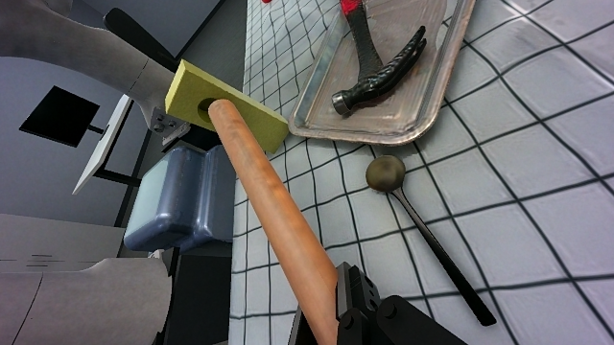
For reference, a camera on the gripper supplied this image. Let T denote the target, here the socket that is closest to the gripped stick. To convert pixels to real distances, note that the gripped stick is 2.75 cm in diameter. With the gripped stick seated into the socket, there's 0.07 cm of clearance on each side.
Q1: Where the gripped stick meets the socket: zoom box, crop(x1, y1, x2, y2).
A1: crop(150, 40, 290, 180)
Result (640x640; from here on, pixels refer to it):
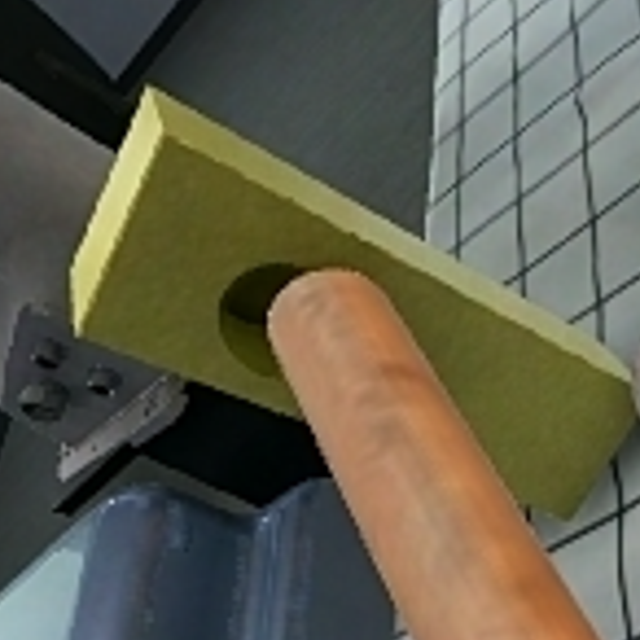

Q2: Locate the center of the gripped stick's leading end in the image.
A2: (331, 323)

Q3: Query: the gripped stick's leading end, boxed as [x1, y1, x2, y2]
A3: [266, 267, 392, 375]

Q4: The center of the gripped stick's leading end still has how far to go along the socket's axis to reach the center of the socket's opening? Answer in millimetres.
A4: Hard to tell from this far: probably 2 to 29 mm. A closer look would help.

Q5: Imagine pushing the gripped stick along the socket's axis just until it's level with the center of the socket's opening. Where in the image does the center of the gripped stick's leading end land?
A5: (315, 293)

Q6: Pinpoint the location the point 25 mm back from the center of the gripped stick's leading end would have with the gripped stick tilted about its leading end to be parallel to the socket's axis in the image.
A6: (355, 369)

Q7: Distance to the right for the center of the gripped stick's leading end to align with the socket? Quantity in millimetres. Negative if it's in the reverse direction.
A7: -9.4

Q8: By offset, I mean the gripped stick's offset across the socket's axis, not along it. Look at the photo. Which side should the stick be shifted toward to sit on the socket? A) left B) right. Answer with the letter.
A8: A

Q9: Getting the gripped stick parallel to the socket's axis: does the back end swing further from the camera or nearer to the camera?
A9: nearer

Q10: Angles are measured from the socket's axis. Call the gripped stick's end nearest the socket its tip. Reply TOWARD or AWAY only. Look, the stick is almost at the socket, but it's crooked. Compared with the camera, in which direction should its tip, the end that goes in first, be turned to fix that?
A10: AWAY

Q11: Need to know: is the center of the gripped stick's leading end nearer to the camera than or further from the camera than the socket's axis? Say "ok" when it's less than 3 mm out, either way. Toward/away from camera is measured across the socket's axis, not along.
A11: nearer

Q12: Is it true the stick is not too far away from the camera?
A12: Yes
